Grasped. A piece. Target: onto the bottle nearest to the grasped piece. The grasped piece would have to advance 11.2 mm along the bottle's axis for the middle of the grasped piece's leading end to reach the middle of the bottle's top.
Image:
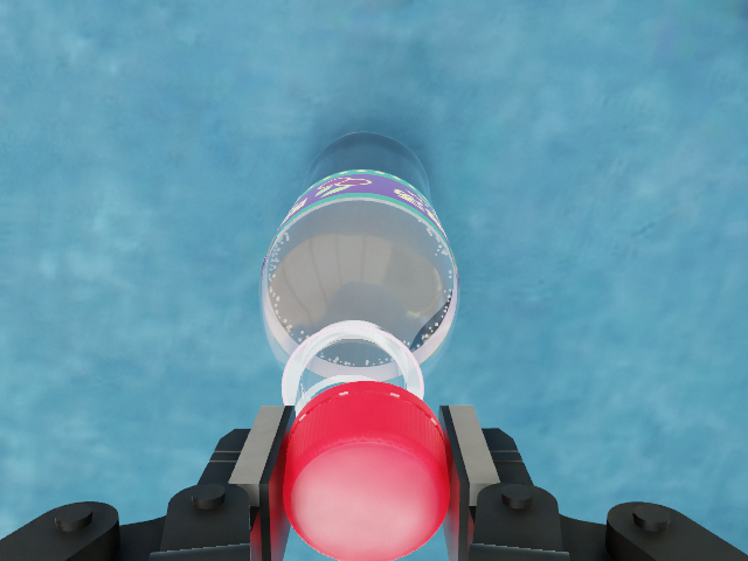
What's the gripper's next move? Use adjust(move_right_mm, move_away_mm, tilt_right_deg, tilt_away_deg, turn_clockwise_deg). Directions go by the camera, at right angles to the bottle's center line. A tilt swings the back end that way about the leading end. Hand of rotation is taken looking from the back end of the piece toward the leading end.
adjust(-3.5, 2.3, -1, -4, 0)

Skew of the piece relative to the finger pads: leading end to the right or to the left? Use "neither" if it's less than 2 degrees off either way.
neither

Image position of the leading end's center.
(366, 447)

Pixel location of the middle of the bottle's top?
(350, 427)

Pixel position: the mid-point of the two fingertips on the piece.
(366, 461)

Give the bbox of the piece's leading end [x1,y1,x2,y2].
[288, 380, 443, 508]

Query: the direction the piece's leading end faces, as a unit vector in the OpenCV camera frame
[-0.01, -0.40, 0.92]

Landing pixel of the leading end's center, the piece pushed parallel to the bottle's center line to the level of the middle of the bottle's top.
(367, 418)
